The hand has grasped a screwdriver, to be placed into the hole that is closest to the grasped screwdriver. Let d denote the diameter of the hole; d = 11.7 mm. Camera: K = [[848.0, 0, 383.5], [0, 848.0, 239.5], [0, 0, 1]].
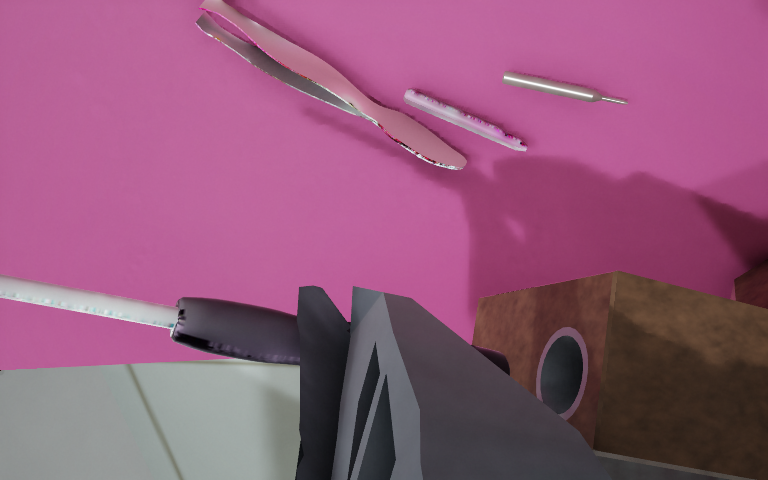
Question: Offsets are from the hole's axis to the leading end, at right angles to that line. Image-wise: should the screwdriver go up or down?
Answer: Up

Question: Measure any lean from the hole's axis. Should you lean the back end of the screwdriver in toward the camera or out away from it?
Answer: away
